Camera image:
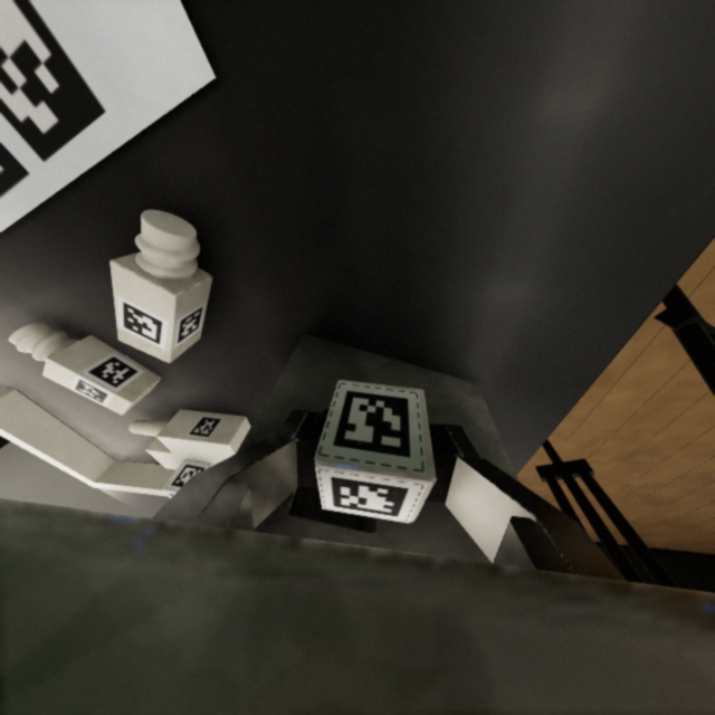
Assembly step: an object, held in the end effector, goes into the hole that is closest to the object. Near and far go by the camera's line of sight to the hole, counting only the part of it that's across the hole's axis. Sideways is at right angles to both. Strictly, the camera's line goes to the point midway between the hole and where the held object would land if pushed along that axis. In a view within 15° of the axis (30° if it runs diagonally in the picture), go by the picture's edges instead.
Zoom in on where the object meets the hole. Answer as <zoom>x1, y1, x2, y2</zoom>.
<zoom>230, 380, 490, 640</zoom>
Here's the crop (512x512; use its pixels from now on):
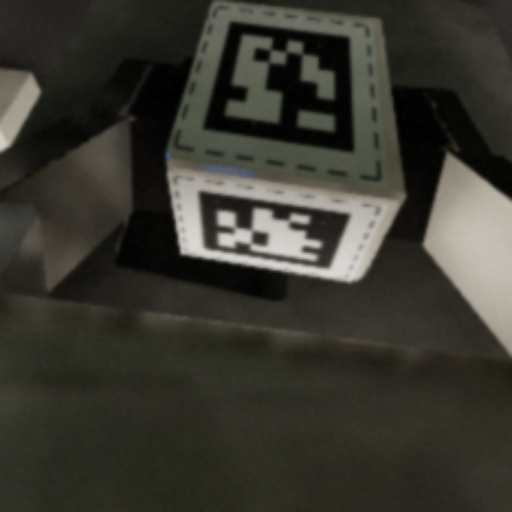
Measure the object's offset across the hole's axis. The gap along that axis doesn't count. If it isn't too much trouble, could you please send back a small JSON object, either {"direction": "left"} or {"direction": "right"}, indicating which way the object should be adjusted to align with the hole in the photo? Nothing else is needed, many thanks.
{"direction": "left"}
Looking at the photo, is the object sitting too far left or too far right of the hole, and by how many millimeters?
Too far right, 8 mm
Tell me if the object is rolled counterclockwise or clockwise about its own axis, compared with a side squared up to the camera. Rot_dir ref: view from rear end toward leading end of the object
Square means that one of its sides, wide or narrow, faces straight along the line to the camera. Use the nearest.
Counterclockwise
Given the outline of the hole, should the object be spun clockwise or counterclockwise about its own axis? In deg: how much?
Counterclockwise, 1 degree
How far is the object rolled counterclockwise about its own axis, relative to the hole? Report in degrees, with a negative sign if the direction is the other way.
-1
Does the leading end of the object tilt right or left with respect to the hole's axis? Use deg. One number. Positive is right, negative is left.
13
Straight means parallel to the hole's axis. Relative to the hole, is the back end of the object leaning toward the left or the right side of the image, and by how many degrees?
Toward the left side, 13 degrees
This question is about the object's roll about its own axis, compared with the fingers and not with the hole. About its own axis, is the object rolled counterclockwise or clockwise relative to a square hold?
Clockwise
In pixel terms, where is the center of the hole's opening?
(216, 189)
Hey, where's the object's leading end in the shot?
(276, 176)
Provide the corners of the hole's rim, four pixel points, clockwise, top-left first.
(162, 101), (293, 135), (286, 303), (111, 264)
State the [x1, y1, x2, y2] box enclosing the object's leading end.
[177, 96, 363, 286]
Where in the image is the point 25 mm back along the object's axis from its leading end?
(287, 96)
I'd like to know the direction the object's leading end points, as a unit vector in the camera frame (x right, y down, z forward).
[-0.03, 0.79, 0.61]
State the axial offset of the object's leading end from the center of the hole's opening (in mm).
12 mm
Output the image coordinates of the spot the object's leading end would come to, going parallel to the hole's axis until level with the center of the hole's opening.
(259, 200)
